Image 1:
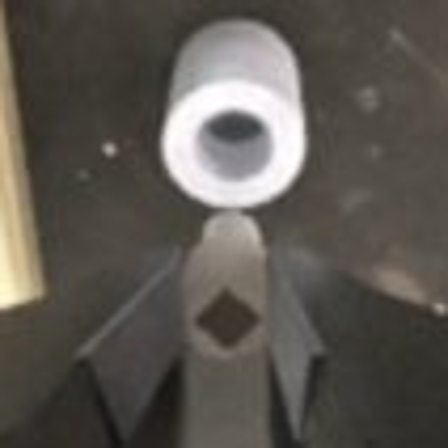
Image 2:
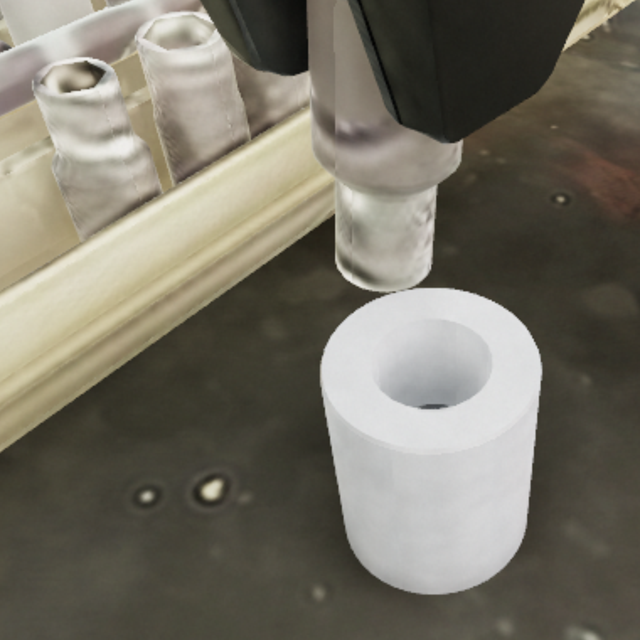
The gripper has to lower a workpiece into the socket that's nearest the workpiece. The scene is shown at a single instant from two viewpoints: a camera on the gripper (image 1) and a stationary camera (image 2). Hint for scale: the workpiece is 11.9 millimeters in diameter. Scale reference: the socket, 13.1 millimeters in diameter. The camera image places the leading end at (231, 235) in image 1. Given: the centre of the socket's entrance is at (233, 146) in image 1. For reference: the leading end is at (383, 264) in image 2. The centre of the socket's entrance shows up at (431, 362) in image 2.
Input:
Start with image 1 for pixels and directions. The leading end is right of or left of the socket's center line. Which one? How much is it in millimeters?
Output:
Right, 0.2 mm
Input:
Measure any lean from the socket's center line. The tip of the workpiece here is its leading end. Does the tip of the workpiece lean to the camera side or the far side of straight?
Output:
It leans to the far side, by 7°.
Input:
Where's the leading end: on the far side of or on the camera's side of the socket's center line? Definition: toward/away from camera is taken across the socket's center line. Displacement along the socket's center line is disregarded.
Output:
Far side
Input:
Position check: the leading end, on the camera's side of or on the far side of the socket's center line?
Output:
Far side
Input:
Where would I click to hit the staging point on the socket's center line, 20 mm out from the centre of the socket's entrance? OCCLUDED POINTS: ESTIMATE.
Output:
(231, 207)
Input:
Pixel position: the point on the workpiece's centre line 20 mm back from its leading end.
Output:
(228, 300)
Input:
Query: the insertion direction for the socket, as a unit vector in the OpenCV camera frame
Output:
[-0.02, -0.50, 0.87]
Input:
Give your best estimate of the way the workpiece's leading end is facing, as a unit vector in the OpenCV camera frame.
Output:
[-0.02, -0.39, 0.92]
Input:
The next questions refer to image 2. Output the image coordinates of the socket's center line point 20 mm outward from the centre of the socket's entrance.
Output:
(426, 214)
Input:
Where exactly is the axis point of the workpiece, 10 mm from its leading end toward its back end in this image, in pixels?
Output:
(386, 166)
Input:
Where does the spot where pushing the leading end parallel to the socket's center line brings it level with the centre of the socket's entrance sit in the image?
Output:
(394, 395)
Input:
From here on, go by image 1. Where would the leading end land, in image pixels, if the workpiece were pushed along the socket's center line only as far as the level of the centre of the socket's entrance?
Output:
(233, 178)
